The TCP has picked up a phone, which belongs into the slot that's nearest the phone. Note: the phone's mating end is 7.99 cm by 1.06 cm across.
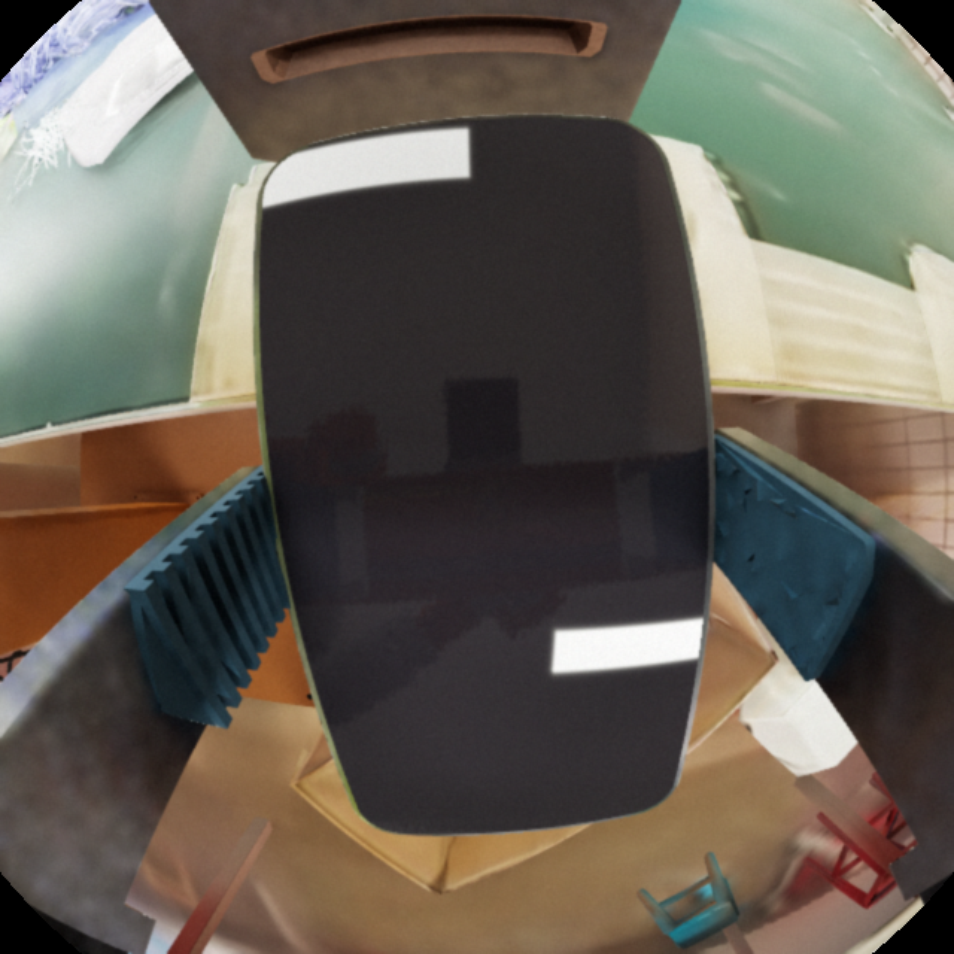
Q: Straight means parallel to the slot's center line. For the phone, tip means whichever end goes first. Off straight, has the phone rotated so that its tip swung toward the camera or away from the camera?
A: Toward the camera
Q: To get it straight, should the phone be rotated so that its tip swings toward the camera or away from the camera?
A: Away from the camera
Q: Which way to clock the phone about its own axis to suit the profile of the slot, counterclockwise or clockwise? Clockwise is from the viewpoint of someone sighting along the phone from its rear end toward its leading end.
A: Clockwise
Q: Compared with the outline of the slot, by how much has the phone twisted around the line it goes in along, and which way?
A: Anticlockwise, 2°.
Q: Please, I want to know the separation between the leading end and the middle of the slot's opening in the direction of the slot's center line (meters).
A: 0.0393 m
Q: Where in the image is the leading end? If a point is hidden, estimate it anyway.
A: [458, 129]
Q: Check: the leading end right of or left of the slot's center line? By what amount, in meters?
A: Right, 0.0058 m
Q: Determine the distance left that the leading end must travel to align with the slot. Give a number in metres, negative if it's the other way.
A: +0.0058
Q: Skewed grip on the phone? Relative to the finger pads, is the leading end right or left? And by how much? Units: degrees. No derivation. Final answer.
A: 0°
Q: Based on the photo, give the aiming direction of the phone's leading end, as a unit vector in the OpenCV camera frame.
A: [-0.09, -0.99, -0.12]
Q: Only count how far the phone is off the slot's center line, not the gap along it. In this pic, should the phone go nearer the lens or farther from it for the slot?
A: Nearer
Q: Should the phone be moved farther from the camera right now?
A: No
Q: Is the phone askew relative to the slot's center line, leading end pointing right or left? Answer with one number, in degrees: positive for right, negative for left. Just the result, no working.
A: -1
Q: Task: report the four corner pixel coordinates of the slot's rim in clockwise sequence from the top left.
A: [263, 51], [593, 23], [584, 54], [277, 80]
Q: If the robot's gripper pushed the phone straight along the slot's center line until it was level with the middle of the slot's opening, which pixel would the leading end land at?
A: [451, 38]
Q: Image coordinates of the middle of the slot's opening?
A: [427, 36]
